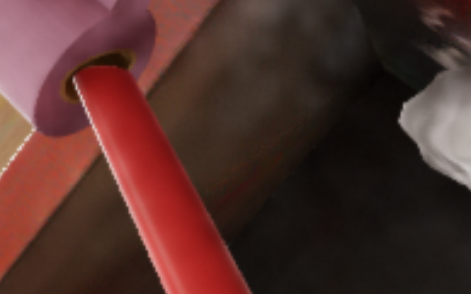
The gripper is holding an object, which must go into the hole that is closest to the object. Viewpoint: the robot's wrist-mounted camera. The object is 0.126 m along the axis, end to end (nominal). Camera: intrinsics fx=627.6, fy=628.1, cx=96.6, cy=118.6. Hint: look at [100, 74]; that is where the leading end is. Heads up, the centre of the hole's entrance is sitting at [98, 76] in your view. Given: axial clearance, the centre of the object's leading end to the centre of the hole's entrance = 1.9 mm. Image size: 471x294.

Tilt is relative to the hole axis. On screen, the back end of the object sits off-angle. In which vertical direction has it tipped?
Down

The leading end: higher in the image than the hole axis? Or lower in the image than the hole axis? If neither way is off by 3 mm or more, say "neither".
neither
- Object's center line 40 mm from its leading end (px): [190, 252]
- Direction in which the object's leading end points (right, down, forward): [-0.38, -0.79, 0.48]
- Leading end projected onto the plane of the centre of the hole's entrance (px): [93, 69]

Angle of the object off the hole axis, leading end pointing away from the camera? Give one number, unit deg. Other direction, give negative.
6

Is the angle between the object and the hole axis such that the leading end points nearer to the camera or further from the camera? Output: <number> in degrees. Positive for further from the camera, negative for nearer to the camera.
6

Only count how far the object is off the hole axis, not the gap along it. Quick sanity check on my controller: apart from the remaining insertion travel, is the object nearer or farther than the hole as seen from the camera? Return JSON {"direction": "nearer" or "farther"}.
{"direction": "nearer"}

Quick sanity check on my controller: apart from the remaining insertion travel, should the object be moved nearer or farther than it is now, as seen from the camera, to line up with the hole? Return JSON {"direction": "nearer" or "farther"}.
{"direction": "farther"}
